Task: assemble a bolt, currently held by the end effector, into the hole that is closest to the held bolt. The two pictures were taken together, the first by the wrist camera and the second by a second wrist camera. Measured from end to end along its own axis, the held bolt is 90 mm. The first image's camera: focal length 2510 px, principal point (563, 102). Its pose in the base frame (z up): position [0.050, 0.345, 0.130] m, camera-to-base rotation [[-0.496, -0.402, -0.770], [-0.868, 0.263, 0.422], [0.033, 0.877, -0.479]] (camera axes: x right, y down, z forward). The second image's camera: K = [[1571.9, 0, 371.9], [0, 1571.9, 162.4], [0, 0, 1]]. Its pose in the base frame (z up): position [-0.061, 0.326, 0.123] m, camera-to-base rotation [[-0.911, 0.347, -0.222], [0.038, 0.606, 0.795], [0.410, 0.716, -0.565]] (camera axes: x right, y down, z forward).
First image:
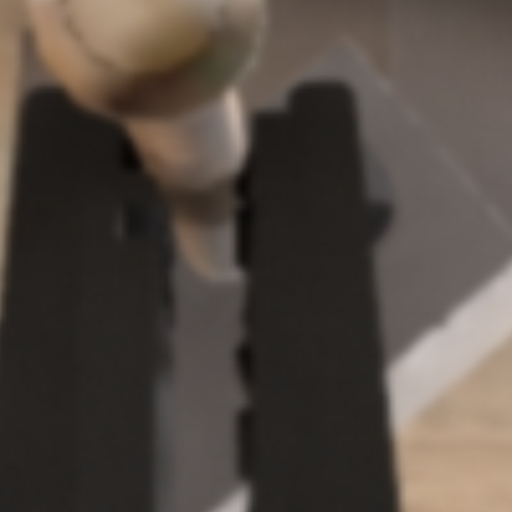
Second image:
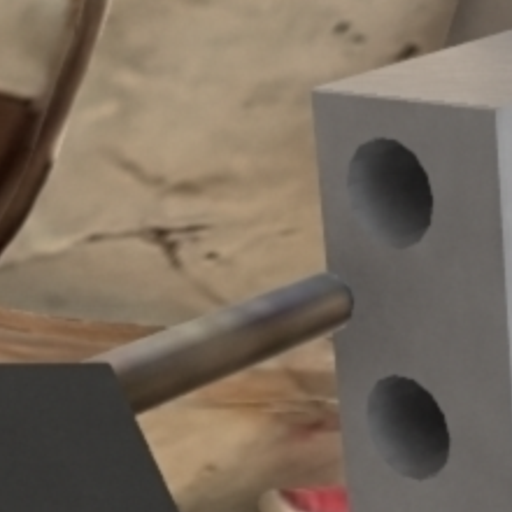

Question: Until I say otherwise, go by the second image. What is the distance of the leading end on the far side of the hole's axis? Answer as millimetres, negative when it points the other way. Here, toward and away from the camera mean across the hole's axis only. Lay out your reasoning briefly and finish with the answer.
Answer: Leading end at (336, 298), hole at (388, 193)
Gap along the axis ≈ 7.6 mm
Pushed straight in, it lands at (389, 274)
Its miss has a component of 30.2 px further from the camera
Scale that way ≈ 7.54 px/mm
Offset = 30.2 / 7.54 = 4.0 mm
So: 4.0
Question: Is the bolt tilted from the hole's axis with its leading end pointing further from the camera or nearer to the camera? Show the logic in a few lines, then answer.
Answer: If it were straight, the bolt would be seen about 47° from end-on
It's seen about 41° from end-on
Its back end leans 47 - 41 = 6° nearer to the camera, so its leading end points further from the camera
So: further
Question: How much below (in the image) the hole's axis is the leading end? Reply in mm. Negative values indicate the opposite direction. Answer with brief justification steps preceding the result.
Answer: Leading end at (336, 298), hole at (388, 193)
Gap along the axis ≈ 7.6 mm
Pushed straight in, it lands at (389, 274)
Its miss has a component of 75.6 px toward the bottom of the picture
Scale that way ≈ 10.59 px/mm
Offset = 75.6 / 10.59 = 7.1 mm
So: 7.1
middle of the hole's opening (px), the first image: (326, 198)
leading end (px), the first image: (224, 245)
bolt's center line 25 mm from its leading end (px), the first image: (211, 203)
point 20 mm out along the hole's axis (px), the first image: (295, 155)
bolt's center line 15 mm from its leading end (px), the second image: (228, 341)
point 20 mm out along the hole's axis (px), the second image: (235, 252)
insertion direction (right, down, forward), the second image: [0.66, -0.23, 0.72]
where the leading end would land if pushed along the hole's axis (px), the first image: (238, 259)
